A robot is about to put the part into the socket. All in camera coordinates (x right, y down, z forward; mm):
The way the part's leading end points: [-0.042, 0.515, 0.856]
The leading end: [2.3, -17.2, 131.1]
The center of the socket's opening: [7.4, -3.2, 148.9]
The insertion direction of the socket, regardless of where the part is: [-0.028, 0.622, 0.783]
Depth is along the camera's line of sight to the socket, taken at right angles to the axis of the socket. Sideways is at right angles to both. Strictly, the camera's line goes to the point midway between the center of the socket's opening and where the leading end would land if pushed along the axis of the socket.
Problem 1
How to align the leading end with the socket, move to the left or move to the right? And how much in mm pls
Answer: right, 5.7 mm
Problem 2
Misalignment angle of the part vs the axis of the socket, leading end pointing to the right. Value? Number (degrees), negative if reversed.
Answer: -1
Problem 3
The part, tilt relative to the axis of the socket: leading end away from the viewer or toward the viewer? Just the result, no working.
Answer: away
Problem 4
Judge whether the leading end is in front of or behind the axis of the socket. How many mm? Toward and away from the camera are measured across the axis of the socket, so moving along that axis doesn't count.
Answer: in front, 0.6 mm
